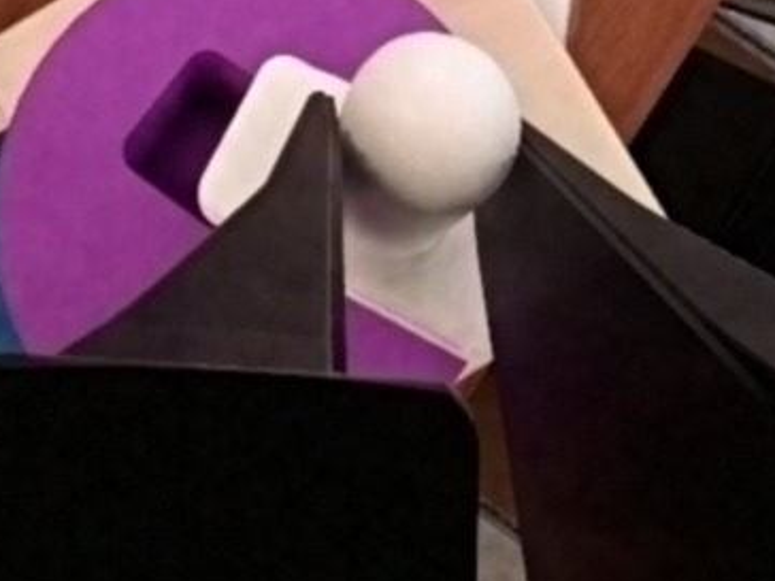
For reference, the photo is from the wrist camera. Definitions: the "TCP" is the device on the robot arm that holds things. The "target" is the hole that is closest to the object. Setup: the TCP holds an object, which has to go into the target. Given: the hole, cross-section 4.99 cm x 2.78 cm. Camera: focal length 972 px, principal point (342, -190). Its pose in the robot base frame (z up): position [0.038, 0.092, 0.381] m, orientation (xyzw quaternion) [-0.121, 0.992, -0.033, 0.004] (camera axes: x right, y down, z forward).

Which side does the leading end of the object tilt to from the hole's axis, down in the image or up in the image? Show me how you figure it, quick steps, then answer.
Leading end at (372, 204)
50 mm back along its center line: (440, 109)
If it were straight, that would be at (442, 87)
The difference has a component of 21.6 px down in the image
At about 9.04 px/mm, that's 21.6 / 9.04 = 2.4 mm
Its back end leans asin(2.4 / 50) = 3° that way, so its leading end points up in the image
Final answer: up
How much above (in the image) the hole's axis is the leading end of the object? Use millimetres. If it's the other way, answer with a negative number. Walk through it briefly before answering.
Leading end at (372, 204), hole at (263, 170)
Gap along the axis ≈ 38.3 mm
Pushed straight in, it lands at (339, 258)
Its miss has a component of 85.0 px down in the image
Scale that way ≈ 5.65 px/mm
Offset = 85.0 / 5.65 = 15.0 mm
Final answer: -15.0
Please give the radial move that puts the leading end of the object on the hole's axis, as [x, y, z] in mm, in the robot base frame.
[17.4, -9.9, -6.4]
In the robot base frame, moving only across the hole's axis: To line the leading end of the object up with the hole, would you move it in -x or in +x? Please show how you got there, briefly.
Move right ≈ -14.7 mm, along [-0.98, -0.17, -0.11]
Move down in the image ≈ -15.0 mm, along [-0.20, 0.82, 0.53]
x: -14.7 × -0.98 + -15.0 × -0.2 = 17.4 mm
Final answer: +x
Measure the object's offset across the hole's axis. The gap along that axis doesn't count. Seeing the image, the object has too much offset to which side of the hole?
The right
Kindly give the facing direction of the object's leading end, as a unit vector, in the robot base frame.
[0.00, 0.50, -0.87]
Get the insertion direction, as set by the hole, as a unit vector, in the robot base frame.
[0.00, 0.54, -0.84]
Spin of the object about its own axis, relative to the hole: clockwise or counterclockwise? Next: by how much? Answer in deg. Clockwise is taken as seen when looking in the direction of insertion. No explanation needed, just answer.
8° counterclockwise
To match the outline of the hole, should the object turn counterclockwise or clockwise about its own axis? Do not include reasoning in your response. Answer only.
clockwise
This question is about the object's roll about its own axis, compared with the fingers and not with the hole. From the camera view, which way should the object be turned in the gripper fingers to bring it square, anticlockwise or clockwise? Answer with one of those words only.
anticlockwise
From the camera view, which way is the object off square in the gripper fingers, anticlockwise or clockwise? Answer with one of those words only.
clockwise
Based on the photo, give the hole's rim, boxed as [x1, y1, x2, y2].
[112, 41, 411, 320]
